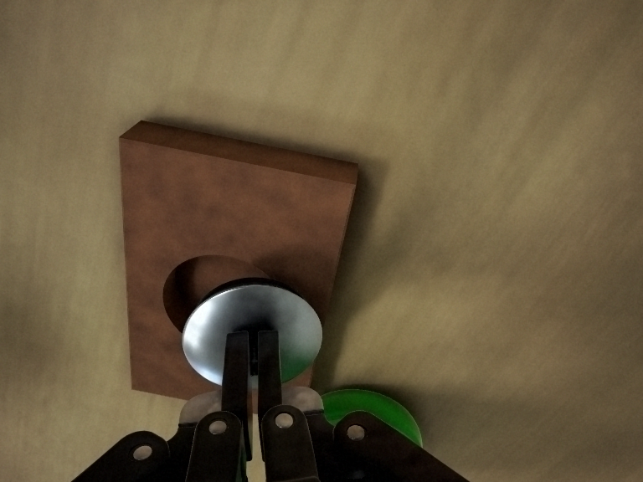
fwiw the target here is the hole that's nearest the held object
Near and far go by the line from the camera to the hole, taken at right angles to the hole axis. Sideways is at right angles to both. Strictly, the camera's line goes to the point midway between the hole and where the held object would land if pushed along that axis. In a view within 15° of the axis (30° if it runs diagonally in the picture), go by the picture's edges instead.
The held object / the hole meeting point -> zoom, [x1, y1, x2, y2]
[70, 82, 470, 482]
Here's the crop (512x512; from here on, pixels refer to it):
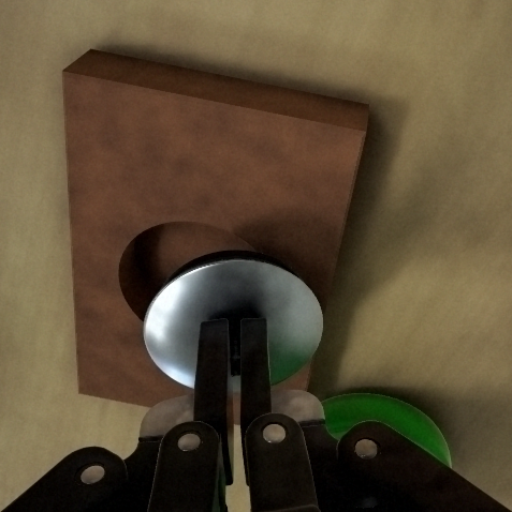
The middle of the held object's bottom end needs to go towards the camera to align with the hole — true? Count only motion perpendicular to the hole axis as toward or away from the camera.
no
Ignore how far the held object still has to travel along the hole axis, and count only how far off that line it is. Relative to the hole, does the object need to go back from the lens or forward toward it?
Back from the lens, 10 mm.
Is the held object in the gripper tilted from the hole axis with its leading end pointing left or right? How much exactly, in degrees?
12.6 degrees left
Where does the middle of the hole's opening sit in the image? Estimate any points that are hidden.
(197, 289)
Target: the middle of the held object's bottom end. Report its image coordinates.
(234, 312)
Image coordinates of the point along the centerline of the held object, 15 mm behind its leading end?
(235, 348)
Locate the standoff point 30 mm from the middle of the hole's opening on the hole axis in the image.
(169, 356)
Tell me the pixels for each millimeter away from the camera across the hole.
2.3
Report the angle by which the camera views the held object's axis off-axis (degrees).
41.1
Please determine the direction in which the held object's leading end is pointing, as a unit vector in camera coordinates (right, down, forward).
[-0.13, -0.52, 0.84]
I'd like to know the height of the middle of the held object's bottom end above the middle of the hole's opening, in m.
0.015
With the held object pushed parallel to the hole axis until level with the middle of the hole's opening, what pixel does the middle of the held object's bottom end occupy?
(245, 280)
